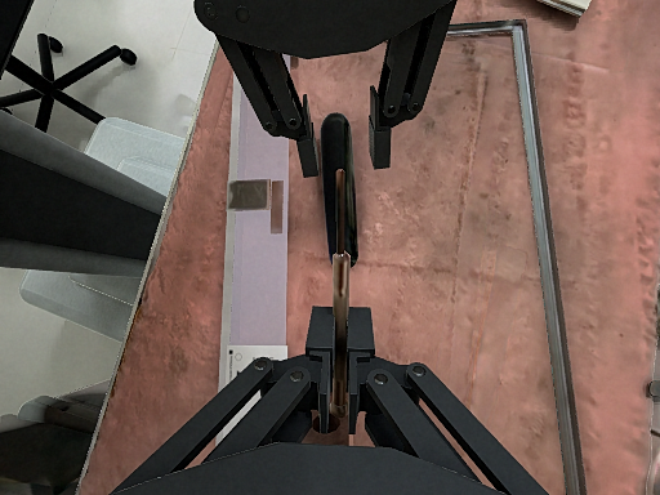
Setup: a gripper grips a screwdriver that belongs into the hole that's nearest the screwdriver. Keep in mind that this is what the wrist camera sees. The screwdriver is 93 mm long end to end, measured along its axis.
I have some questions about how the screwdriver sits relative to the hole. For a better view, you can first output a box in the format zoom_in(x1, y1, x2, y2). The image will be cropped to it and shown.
zoom_in(260, 340, 390, 470)
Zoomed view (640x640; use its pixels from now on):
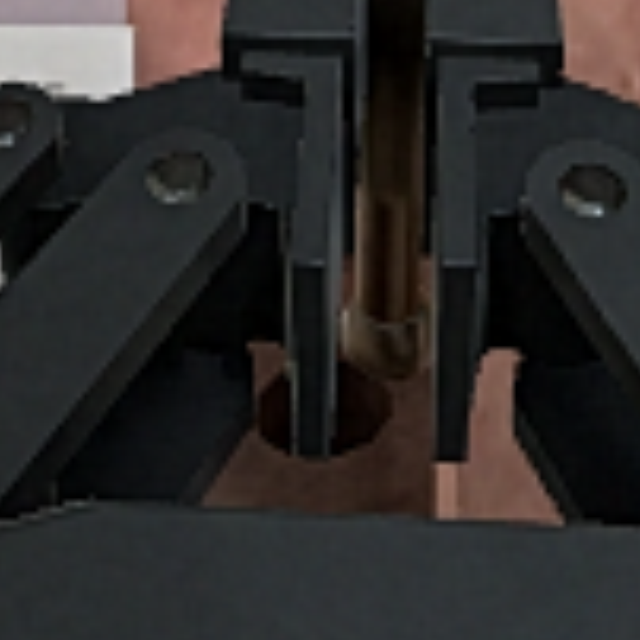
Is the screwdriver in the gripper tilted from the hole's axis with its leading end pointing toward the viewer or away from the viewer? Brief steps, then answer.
If it were straight, the screwdriver would be seen about 55° from end-on
It's seen about 36° from end-on
Its rear end leans 55 - 36 = 19° toward the viewer, so its leading end points away from the viewer
So: Away
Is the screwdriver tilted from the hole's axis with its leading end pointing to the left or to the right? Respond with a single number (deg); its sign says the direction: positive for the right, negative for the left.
-2
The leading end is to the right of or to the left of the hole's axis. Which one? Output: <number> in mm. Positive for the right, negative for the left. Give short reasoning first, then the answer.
Leading end at (390, 340), hole at (322, 406)
Gap along the axis ≈ 5.7 mm
Pushed straight in, it lands at (395, 406)
Its miss has a component of 72.8 px to the right
Scale that way ≈ 12.34 px/mm
Offset = 72.8 / 12.34 = 5.9 mm
So: +5.9
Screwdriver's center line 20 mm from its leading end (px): (392, 160)
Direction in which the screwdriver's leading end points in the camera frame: [0.01, 0.90, 0.43]
